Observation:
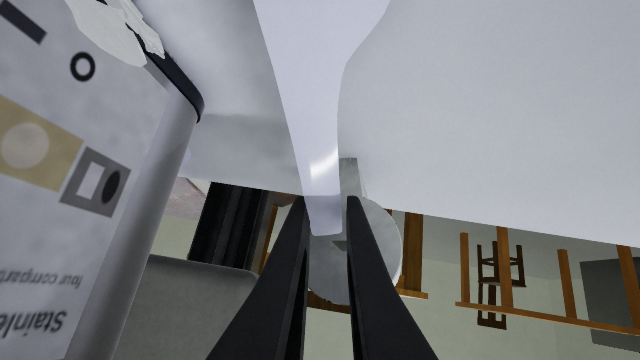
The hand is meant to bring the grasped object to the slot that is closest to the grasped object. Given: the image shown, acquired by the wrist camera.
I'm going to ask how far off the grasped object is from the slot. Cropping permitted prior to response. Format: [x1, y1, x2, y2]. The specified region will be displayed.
[230, 140, 380, 290]
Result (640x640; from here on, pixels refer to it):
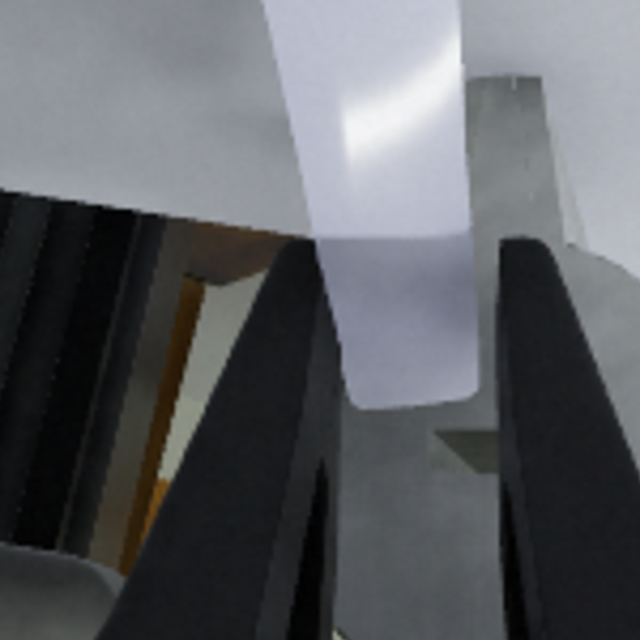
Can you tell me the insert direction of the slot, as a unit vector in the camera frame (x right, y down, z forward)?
[0.24, 0.38, 0.89]
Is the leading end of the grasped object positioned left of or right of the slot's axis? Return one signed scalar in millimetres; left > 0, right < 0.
5
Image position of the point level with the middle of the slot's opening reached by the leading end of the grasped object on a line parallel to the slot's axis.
(449, 432)
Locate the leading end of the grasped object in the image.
(413, 398)
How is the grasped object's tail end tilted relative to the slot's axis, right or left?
Right
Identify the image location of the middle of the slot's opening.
(492, 451)
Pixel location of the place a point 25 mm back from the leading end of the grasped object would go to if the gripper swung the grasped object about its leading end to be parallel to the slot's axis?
(342, 329)
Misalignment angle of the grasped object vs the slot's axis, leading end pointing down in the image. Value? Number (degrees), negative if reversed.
4
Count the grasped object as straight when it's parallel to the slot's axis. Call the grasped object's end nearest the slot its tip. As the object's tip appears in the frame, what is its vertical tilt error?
Tip tilted down
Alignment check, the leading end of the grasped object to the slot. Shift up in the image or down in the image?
Down
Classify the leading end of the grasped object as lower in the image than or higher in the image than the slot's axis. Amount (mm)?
Higher, 2 mm
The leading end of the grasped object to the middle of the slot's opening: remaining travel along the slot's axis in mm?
Can't tell exactly from nearly end-on: roughly 13 to 28 mm. A look from the side would settle it.
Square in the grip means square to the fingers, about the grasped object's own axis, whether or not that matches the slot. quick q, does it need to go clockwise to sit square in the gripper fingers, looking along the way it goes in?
yes
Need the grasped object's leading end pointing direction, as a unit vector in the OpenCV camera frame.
[0.04, 0.46, 0.89]
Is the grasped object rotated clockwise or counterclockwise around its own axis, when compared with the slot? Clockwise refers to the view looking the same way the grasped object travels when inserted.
Counterclockwise
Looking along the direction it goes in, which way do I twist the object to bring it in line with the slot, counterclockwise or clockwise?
Twist it 9° clockwise.
